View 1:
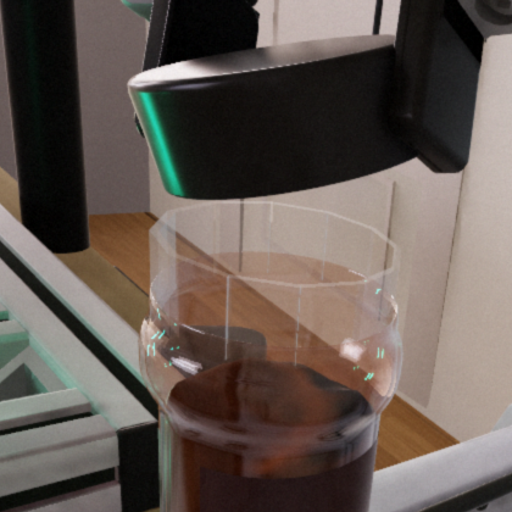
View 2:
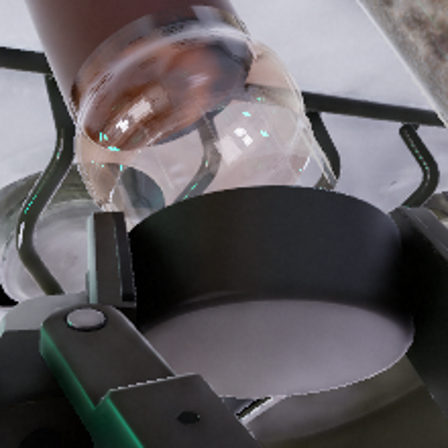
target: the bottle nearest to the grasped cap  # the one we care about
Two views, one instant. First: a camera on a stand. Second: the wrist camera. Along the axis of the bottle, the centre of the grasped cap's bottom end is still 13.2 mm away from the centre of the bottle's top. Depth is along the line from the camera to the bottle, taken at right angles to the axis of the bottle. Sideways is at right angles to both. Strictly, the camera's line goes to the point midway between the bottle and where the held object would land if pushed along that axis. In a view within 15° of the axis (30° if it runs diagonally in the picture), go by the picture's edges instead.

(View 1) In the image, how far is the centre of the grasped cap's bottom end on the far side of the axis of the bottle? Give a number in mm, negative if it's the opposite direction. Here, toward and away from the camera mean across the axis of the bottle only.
8.8
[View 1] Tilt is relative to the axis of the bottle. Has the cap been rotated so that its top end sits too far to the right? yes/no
no
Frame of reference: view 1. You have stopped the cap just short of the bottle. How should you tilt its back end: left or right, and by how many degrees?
Right, 20°
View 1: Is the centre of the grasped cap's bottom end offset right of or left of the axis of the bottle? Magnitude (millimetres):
Right, 2.9 mm
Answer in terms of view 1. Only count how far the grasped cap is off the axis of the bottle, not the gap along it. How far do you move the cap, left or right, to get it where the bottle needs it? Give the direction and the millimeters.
2.9 mm left
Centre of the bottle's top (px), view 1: (284, 239)
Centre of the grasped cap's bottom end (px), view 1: (305, 160)
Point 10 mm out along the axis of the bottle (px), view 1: (287, 188)
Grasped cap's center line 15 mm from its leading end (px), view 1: (281, 78)
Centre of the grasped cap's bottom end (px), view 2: (257, 254)
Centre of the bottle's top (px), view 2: (234, 223)
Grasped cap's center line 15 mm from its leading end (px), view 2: (263, 332)
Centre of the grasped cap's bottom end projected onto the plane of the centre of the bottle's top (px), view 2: (228, 198)
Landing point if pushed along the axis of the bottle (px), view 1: (301, 226)
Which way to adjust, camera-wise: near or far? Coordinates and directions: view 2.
Far.
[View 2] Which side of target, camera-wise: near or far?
Near.
